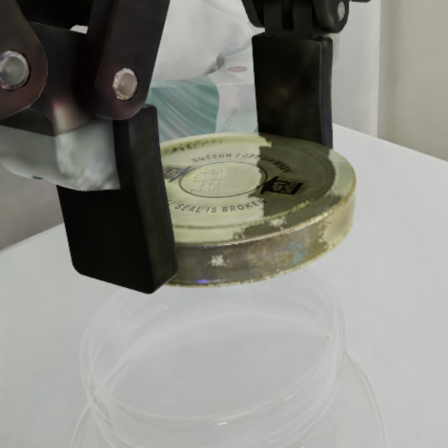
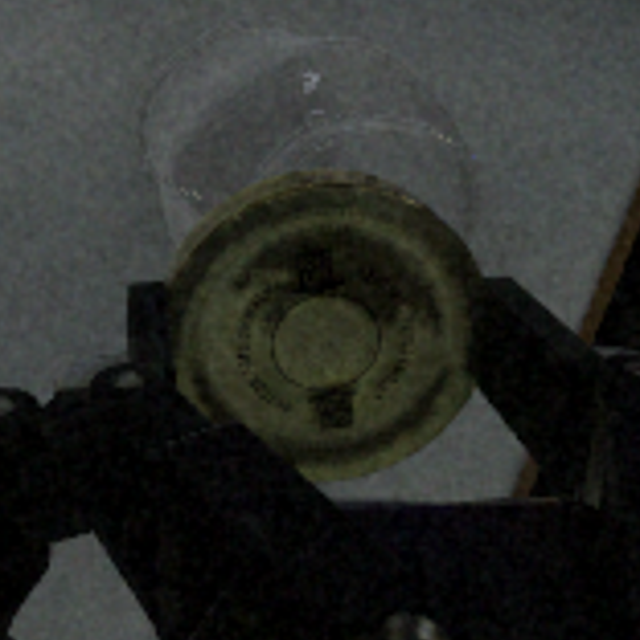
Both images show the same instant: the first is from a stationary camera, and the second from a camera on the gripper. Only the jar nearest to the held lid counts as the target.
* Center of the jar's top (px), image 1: [216, 317]
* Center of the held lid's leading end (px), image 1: [228, 214]
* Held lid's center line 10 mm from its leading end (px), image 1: [225, 178]
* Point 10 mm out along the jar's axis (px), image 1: [212, 284]
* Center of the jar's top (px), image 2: [379, 251]
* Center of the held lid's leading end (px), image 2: [312, 319]
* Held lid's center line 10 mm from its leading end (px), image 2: [323, 342]
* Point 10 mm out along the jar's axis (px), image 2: [396, 267]
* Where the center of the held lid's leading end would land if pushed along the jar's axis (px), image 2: [293, 291]
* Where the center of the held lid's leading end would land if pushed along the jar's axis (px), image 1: [233, 263]

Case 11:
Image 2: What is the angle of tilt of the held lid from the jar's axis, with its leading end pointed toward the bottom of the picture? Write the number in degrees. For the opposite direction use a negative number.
-2

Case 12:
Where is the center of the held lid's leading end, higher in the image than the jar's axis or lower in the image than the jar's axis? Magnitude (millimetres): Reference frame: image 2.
9 mm lower

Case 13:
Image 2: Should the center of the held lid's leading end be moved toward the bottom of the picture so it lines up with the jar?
No

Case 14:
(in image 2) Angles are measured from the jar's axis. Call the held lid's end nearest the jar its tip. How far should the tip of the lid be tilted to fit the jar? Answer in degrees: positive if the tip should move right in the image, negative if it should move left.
-4°

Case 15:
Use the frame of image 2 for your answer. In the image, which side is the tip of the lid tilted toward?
Right

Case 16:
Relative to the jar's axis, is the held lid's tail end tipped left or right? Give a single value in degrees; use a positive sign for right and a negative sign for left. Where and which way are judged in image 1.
1
